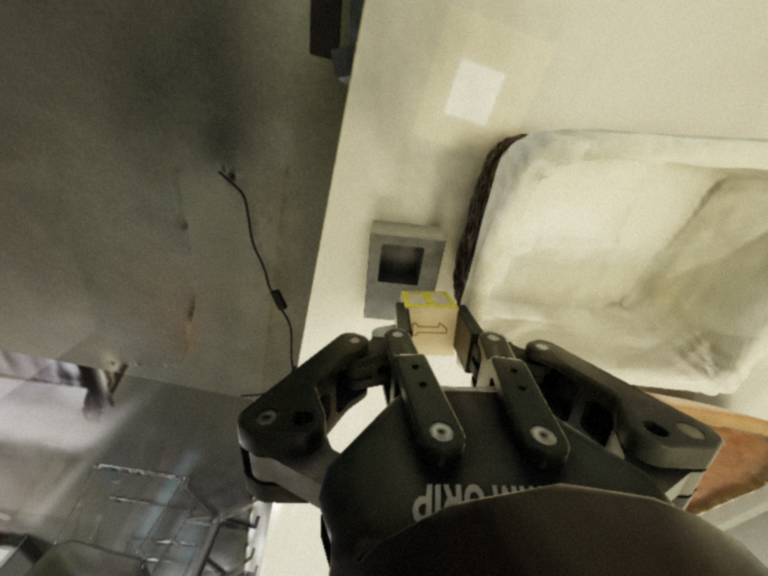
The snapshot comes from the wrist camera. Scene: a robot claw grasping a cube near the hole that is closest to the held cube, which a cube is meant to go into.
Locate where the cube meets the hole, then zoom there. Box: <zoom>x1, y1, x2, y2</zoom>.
<zoom>340, 210, 520, 390</zoom>
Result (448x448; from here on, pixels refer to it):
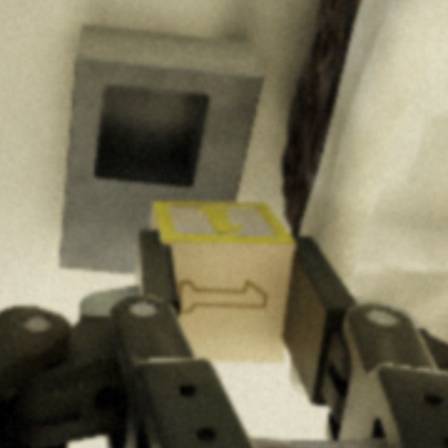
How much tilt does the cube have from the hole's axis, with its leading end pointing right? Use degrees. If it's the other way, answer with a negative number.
-3.4
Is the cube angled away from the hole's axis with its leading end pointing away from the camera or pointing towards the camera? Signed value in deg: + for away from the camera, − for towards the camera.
13.6
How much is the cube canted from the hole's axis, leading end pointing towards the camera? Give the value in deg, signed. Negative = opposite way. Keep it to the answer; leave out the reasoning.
-13.6
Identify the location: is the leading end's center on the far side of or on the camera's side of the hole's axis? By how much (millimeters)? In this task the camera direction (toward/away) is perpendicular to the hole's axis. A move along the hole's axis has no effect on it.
far side, 18.1 mm
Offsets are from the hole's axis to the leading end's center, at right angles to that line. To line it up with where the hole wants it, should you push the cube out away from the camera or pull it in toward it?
Pull in
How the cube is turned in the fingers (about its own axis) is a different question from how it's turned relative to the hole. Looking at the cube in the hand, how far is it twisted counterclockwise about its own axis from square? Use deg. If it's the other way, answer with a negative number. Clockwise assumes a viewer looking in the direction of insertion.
1.4
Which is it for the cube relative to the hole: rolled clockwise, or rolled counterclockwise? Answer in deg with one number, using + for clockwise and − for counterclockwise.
-4.9
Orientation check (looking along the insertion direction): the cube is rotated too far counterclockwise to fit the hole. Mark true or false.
True
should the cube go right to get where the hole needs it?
no
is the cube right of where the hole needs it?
yes
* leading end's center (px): (205, 255)
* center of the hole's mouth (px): (150, 137)
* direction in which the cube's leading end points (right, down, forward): [0.00, -0.29, 0.96]
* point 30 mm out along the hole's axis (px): (152, 188)
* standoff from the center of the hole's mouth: 37.2 mm
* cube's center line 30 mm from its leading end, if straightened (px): (217, 331)
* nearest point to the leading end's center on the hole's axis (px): (153, 202)
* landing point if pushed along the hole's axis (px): (195, 185)
